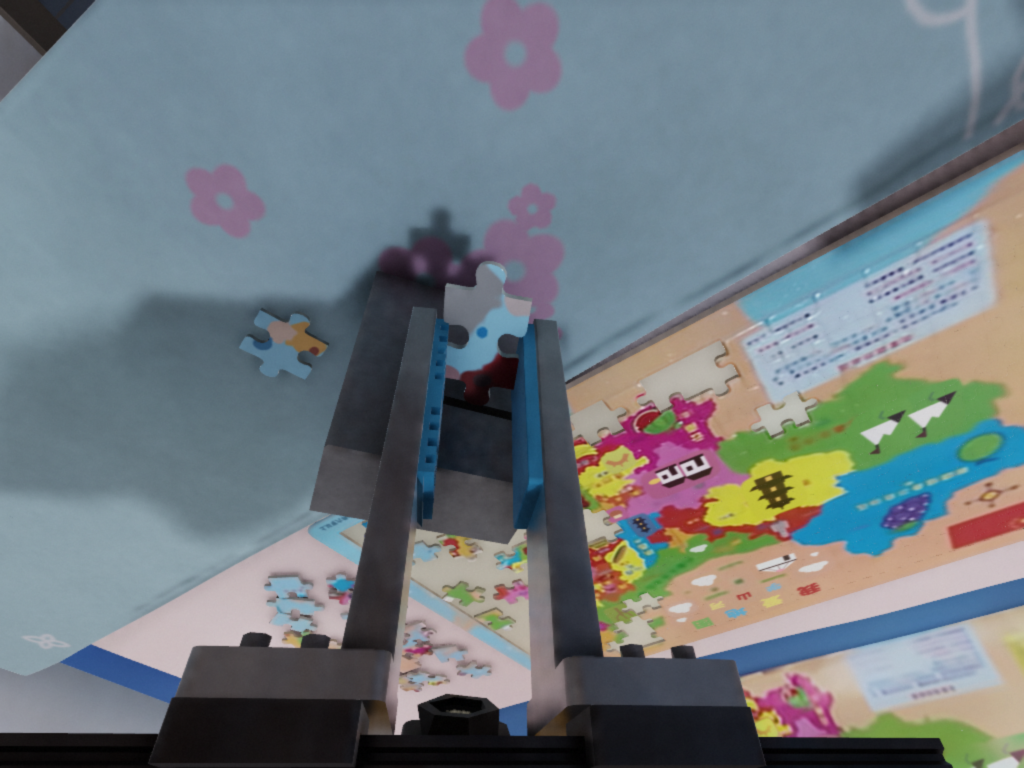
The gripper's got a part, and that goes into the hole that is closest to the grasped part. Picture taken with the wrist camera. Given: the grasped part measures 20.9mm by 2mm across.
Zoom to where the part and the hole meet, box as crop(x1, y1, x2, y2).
crop(420, 250, 650, 480)
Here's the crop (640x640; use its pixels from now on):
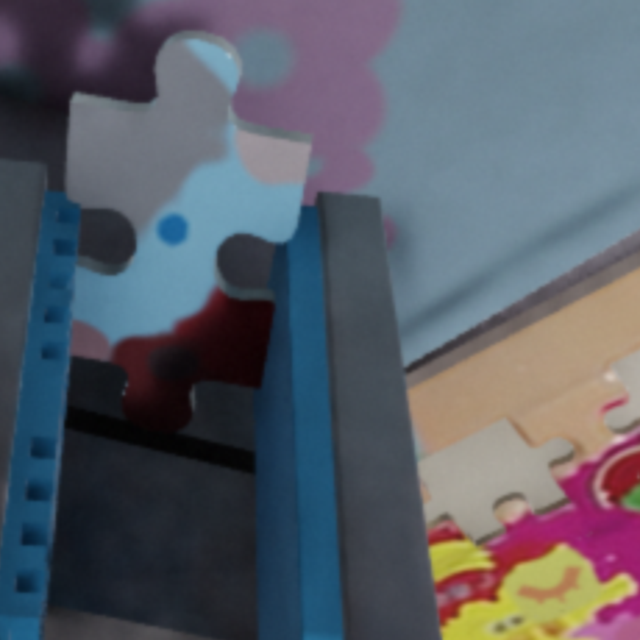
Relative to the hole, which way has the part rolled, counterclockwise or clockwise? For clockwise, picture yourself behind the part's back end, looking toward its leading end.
clockwise
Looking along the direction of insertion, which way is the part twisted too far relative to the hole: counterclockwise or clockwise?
clockwise
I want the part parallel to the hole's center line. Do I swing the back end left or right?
right
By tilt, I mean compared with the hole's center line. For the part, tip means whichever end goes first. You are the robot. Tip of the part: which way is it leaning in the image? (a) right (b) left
a
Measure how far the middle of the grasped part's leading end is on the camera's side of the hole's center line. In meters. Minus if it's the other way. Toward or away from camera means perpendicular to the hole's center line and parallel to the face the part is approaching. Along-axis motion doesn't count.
0.0023
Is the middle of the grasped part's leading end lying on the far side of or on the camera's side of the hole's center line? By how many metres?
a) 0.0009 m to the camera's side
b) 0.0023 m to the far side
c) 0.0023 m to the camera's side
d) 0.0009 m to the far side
c
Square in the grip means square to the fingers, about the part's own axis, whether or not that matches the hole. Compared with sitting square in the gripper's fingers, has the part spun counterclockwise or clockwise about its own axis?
clockwise
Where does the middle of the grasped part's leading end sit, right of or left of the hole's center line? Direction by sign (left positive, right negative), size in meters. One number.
0.0011
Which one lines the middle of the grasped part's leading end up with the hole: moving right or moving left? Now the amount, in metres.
right, 0.0011 m
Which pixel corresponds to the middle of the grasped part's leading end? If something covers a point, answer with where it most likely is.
[155, 427]
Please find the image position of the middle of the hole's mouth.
[161, 440]
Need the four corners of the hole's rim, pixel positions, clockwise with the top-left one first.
[56, 402], [262, 453], [264, 476], [54, 425]
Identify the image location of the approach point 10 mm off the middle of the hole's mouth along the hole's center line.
[194, 368]
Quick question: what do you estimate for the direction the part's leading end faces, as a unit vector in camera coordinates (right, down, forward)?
[-0.13, 0.79, 0.60]
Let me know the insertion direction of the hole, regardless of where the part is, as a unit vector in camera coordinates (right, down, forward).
[-0.36, 0.73, 0.58]
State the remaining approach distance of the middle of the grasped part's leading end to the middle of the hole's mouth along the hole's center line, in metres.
0.0031 m
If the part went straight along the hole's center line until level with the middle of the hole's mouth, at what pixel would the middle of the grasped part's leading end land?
[145, 448]
